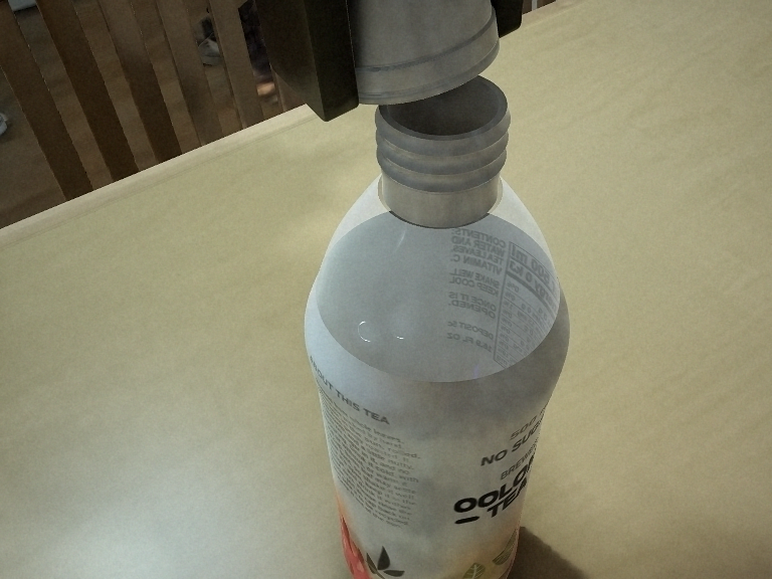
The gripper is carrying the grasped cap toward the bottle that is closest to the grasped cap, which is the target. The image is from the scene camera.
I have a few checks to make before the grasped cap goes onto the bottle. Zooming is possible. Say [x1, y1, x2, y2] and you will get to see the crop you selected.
[250, 0, 610, 360]
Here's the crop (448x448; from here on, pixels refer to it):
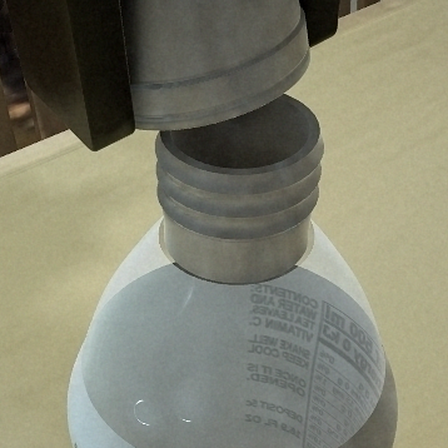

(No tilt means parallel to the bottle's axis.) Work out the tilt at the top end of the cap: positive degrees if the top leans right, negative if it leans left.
-12°

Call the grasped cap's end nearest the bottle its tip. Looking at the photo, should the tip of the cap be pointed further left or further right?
It should be pointed further left.

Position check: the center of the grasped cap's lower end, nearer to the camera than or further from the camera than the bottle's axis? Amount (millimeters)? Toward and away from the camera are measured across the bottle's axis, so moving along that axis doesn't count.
further, 1.4 mm

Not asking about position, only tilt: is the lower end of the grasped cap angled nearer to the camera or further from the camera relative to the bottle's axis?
nearer

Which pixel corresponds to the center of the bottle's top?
(239,127)

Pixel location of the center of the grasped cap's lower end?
(202,78)

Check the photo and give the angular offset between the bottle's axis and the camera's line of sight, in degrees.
58°

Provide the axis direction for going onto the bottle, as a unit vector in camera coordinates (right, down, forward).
[0.03, 0.68, 0.73]

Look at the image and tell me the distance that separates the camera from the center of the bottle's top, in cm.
14.4 cm

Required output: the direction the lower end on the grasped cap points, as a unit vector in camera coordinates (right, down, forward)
[0.22, 0.74, 0.63]

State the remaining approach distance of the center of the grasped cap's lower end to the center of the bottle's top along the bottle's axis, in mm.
7.7 mm

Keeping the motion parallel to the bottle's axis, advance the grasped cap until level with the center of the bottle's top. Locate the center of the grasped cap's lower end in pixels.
(202,122)

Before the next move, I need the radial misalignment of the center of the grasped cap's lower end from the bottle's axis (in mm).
6.0 mm
